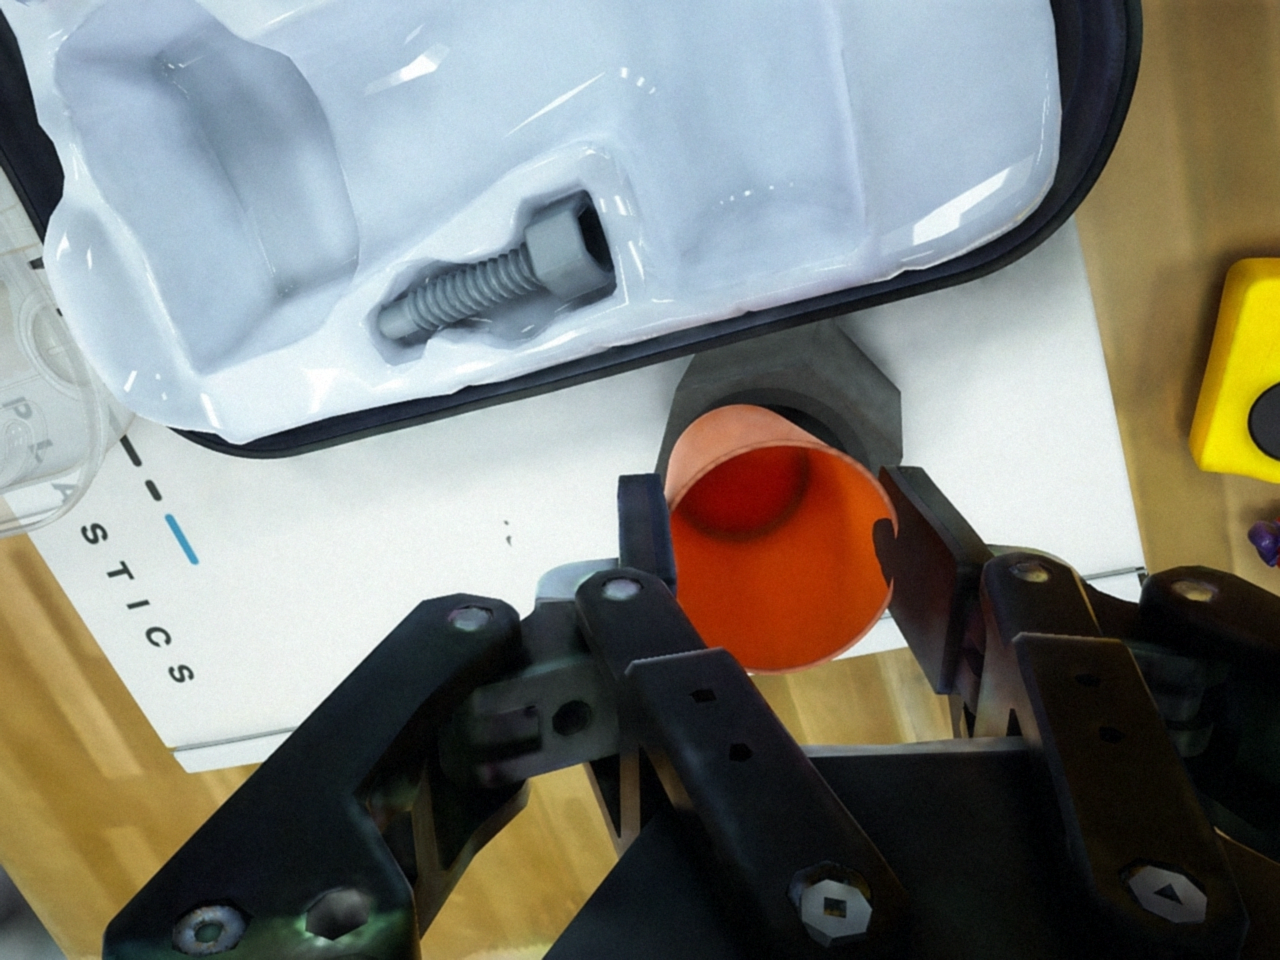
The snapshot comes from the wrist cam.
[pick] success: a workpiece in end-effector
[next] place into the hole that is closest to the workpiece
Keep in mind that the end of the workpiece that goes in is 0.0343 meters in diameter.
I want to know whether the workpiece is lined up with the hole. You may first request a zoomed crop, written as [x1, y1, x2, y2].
[510, 240, 970, 700]
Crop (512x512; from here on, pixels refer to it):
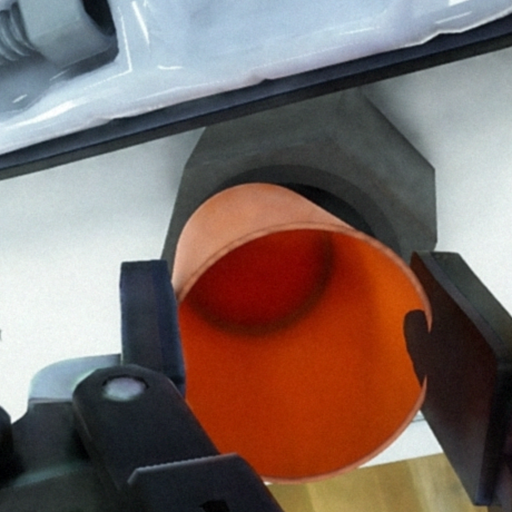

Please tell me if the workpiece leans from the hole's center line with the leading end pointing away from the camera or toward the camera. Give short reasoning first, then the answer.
Leading end at (253, 258)
50 mm back along its center line: (299, 353)
If it were straight, that would be at (209, 396)
The difference has a component of 58.5 px toward the camera
At about 5.73 px/mm, that's 58.5 / 5.73 = 10.2 mm
Its back end leans asin(10.2 / 50) = 12° that way, so its leading end points away from the camera
Answer: away

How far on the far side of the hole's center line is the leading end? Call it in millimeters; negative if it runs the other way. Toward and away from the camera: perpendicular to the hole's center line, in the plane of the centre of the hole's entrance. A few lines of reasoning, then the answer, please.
Leading end at (253, 258), hole at (288, 269)
Gap along the axis ≈ 6.8 mm
Pushed straight in, it lands at (257, 244)
Its miss has a component of 16.3 px toward the camera
Scale that way ≈ 4.6 px/mm
Offset = 16.3 / 4.6 = 3.5 mm
Answer: -3.5

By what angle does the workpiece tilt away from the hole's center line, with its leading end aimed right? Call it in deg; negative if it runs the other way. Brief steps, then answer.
Leading end at (253, 258)
50 mm back along its center line: (299, 353)
If it were straight, that would be at (209, 396)
The difference has a component of 75.0 px right
At about 6.76 px/mm, that's 75.0 / 6.76 = 11.1 mm
Its back end leans asin(11.1 / 50) = 13° that way, so its leading end points left
Answer: -13

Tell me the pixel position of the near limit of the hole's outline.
(312, 185)

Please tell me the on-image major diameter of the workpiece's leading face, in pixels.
159 px

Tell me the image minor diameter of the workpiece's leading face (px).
148 px

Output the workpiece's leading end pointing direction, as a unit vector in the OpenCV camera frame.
[-0.04, -0.29, 0.96]

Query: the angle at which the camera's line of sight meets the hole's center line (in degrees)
26°

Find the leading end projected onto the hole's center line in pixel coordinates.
(284, 284)
